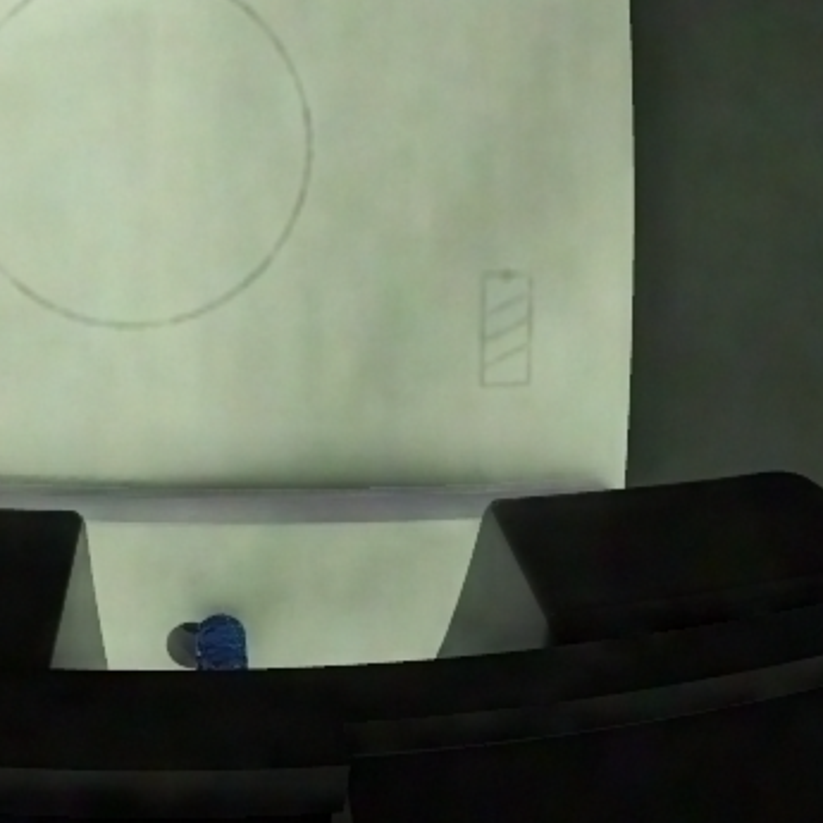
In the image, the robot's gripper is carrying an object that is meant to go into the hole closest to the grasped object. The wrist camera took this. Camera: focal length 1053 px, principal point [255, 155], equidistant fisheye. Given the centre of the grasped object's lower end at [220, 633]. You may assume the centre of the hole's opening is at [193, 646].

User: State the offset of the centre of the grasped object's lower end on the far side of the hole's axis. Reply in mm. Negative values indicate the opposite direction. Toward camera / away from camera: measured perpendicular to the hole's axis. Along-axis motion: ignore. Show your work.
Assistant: Leading end at [220, 633], hole at [193, 646]
Gap along the axis ≈ 1.5 mm
Pushed straight in, it lands at [220, 629]
Its miss has a component of 20.7 px closer to the camera
Scale that way ≈ 5.13 px/mm
Offset = 20.7 / 5.13 = 4.0 mm
Answer: -4.0
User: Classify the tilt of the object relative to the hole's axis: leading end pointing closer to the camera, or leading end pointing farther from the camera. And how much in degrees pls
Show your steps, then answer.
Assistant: If it were straight, the object would be seen about 26° from end-on
It's seen about 31° from end-on
Its back end leans 31 - 26 = 5° farther from the camera, so its leading end points closer to the camera
Answer: 5 degrees closer
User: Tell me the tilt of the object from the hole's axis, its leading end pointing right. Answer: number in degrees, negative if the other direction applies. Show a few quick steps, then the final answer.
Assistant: Leading end at [220, 633]
10 mm back along its center line: [221, 664]
If it were straight, that would be at [216, 659]
The difference has a component of 5.8 px right
At about 6.34 px/mm, that's 5.8 / 6.34 = 0.9 mm
Its back end leans asin(0.9 / 10) = 5° that way, so its leading end points left
Answer: -5
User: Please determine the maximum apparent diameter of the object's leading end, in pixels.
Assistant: 50
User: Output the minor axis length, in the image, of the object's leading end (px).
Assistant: 41
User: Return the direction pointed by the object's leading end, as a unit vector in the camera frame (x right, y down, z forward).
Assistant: [-0.05, -0.09, 0.99]
